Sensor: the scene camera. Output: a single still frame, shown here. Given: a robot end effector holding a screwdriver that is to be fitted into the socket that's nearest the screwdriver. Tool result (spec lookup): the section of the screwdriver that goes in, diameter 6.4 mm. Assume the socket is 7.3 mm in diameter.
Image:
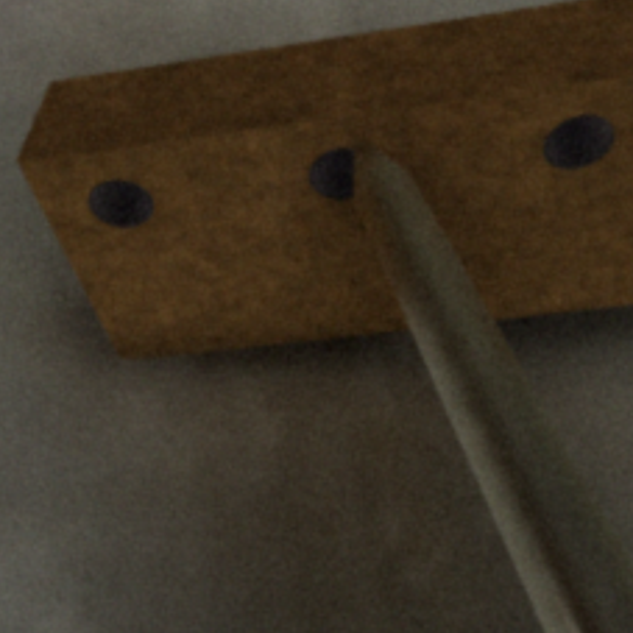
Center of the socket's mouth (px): (342, 174)
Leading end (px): (361, 148)
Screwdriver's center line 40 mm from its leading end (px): (535, 484)
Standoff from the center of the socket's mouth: 2 mm
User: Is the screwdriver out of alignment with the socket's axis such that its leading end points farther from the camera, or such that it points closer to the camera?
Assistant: Farther
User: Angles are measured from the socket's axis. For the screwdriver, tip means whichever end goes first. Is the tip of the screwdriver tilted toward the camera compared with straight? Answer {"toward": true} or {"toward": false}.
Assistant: {"toward": false}
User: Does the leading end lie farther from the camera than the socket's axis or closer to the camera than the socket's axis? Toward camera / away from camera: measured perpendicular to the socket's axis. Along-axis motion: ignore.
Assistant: Closer
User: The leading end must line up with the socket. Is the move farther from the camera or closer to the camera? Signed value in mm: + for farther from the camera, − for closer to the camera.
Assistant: 5
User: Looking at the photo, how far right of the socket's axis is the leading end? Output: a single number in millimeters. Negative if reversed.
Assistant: 3
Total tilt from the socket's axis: 11.2°
